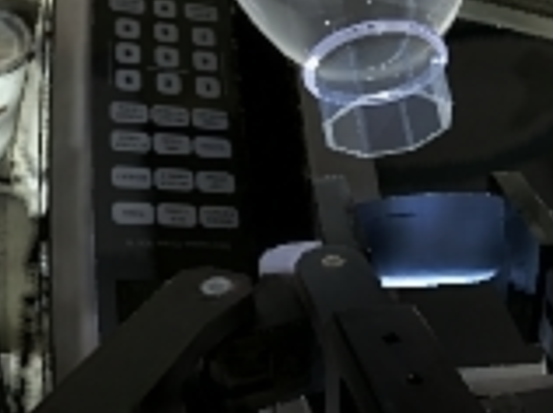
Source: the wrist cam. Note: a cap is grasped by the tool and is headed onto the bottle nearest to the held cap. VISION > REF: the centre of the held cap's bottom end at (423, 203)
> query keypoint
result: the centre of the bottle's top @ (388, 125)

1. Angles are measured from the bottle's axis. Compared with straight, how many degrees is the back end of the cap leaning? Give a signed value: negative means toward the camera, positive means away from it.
+15°
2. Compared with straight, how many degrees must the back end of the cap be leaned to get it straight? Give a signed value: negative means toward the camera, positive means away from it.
-15°
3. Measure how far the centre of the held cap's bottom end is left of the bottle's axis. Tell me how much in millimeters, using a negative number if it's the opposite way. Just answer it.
-3.8
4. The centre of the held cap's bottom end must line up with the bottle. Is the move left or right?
Left
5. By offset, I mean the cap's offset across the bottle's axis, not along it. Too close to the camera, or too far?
Too far.
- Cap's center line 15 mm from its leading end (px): (427, 276)
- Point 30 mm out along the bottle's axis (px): (415, 267)
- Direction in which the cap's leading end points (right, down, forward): [-0.05, -1.00, 0.06]
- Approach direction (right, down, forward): [-0.13, -0.93, 0.33]
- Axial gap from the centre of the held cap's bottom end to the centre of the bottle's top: 13.0 mm
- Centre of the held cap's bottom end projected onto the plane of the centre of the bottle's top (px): (412, 147)
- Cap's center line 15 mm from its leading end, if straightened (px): (436, 271)
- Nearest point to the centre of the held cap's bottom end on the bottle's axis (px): (400, 184)
